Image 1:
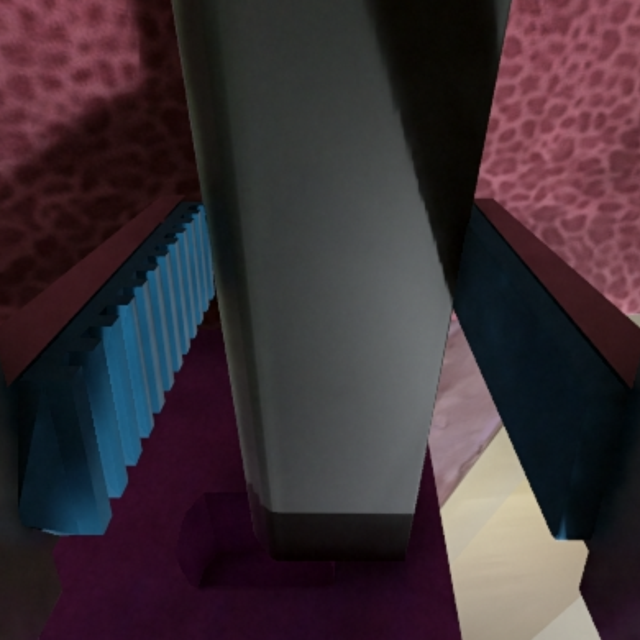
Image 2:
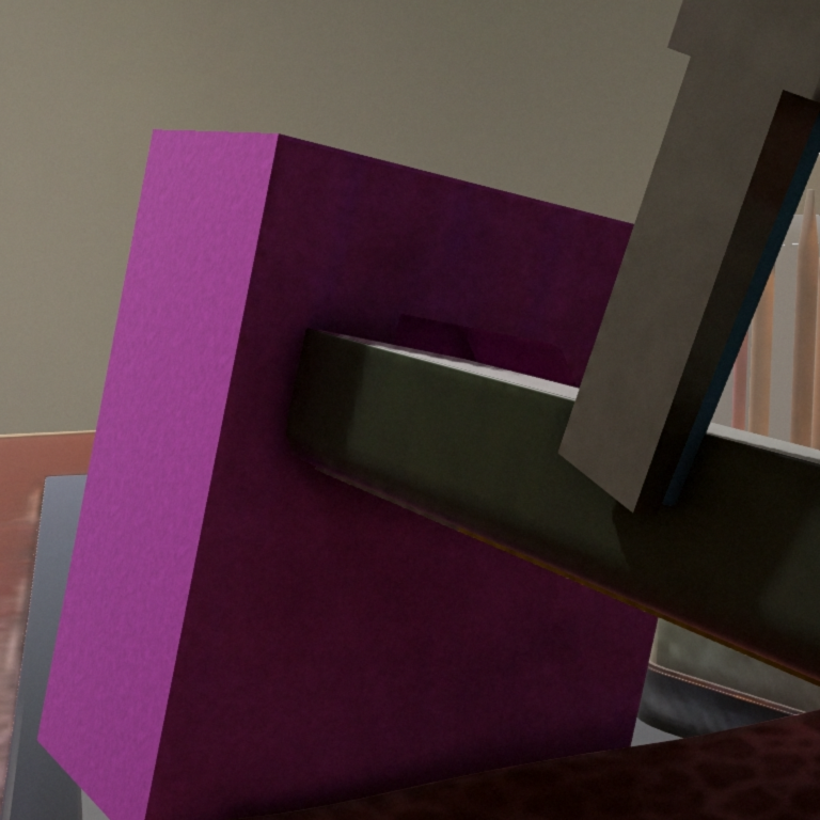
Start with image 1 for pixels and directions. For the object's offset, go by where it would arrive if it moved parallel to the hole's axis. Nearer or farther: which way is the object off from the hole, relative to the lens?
Farther
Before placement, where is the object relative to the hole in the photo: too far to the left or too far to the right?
It's too far to the right.
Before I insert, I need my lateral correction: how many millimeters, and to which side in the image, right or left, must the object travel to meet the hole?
19.3 mm, left
